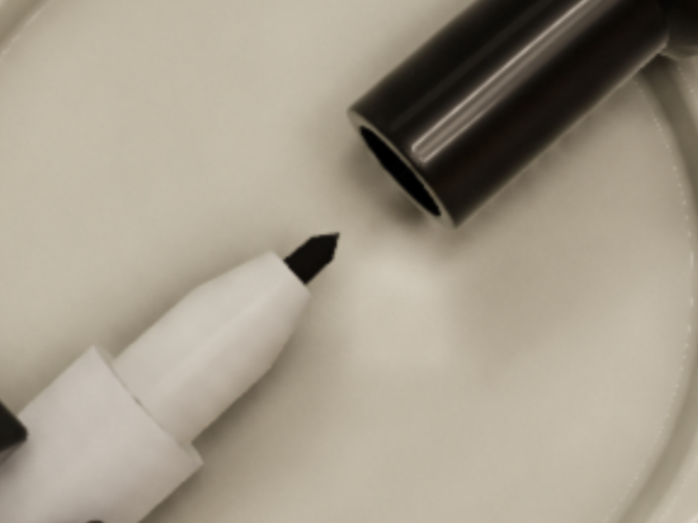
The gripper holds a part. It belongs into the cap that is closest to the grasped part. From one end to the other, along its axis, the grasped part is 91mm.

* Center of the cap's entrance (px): [399, 171]
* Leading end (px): [340, 232]
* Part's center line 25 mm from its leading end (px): [43, 499]
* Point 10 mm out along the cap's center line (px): [277, 279]
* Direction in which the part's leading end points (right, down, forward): [0.74, -0.67, 0.02]
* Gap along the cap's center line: 5.1 mm
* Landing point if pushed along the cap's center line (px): [400, 179]
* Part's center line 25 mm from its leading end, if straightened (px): [44, 498]
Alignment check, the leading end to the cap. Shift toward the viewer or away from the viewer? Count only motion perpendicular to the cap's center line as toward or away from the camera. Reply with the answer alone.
Toward
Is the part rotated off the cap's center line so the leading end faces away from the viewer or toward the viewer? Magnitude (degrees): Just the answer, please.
Away, 1°
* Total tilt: 1°
